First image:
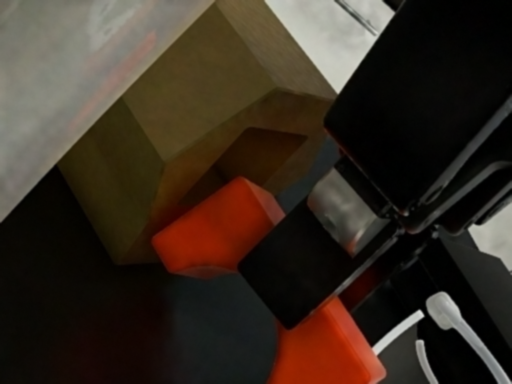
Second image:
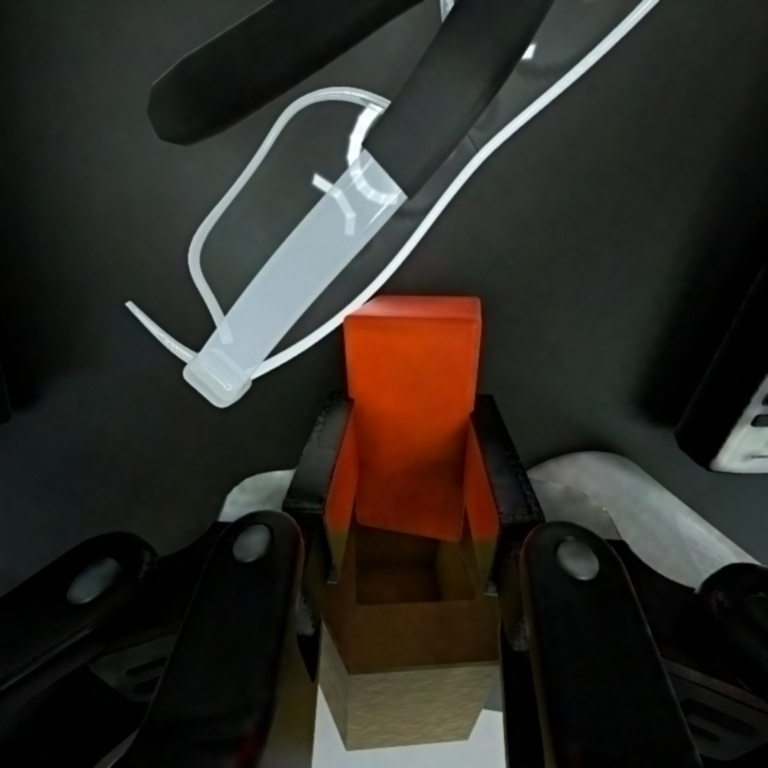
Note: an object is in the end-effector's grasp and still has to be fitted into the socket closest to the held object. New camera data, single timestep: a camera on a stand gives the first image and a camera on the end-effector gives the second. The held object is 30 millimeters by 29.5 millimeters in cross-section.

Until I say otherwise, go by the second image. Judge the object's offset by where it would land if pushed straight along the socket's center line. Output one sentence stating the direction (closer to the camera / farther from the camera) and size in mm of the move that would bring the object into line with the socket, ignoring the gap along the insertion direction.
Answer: Move it 14.5 mm closer to the camera.
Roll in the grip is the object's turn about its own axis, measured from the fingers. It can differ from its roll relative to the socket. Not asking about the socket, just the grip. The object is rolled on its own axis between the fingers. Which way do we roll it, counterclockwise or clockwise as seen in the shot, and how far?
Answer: Counterclockwise, 10°
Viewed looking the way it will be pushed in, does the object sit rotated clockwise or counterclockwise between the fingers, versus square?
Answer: clockwise
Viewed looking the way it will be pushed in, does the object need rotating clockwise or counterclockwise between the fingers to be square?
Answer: counterclockwise
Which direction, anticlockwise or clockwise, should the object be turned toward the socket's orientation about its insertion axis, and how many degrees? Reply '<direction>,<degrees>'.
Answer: anticlockwise,19
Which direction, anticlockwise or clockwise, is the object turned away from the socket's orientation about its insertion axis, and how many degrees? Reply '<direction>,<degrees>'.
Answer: clockwise,19
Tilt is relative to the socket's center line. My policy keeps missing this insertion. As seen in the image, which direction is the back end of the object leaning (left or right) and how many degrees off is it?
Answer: Left, 6 degrees
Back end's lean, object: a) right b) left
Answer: b
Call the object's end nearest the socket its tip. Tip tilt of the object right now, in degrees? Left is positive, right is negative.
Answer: -6°
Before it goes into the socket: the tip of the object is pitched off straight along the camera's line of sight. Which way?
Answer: Toward the lens
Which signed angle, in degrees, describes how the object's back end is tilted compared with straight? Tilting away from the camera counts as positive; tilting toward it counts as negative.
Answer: +3°
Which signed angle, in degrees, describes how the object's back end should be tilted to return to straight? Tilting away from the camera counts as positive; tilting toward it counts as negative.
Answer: -3°
